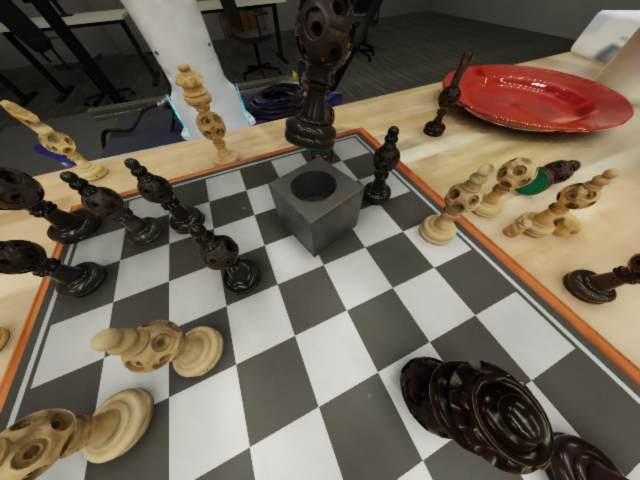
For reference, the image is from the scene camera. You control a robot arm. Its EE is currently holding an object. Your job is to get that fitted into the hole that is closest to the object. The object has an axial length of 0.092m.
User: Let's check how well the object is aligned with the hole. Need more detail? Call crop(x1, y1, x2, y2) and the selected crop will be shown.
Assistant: crop(170, 0, 460, 290)
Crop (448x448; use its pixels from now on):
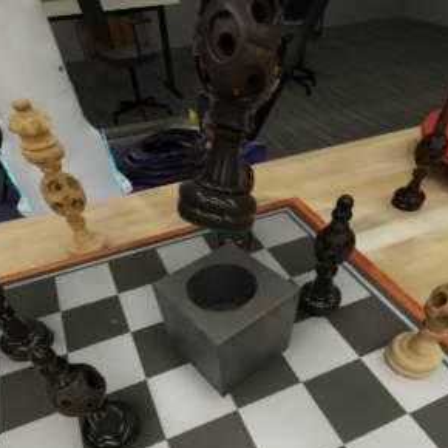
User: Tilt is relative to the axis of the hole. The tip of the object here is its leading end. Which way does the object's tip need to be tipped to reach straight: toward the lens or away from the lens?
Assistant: Away from the lens, by 16°.
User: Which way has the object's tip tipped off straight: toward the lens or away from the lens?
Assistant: Toward the lens, by 16°.
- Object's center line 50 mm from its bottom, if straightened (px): (199, 20)
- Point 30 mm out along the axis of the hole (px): (217, 225)
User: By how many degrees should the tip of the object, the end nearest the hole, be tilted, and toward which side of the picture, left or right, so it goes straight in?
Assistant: 15° to the right
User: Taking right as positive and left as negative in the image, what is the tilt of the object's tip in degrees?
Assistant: -15°
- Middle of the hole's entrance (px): (221, 285)
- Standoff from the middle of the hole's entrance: 31.6 mm
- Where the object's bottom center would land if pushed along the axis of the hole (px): (220, 286)
